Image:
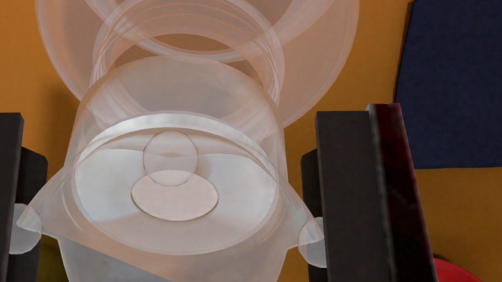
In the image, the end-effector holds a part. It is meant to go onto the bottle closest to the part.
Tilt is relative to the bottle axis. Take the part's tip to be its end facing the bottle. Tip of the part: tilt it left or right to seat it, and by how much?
Right by 2.4°
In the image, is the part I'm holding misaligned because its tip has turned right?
No
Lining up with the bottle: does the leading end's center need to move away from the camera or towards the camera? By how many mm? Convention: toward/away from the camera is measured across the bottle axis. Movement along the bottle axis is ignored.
0 mm
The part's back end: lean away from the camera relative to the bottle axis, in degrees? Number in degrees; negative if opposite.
4.6
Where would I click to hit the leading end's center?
(179, 136)
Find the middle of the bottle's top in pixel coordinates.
(181, 106)
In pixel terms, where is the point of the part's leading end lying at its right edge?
(281, 147)
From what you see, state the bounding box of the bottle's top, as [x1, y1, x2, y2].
[89, 25, 275, 174]
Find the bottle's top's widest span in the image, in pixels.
187
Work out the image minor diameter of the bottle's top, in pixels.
148
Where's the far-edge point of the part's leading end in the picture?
(169, 203)
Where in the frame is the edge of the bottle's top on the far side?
(172, 174)
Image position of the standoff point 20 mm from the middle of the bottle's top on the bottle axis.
(172, 175)
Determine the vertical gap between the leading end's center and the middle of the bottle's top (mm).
9
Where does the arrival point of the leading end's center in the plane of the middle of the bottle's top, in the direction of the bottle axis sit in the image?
(183, 106)
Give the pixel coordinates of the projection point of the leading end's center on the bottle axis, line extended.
(177, 135)
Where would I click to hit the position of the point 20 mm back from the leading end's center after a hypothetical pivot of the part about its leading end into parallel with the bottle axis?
(168, 214)
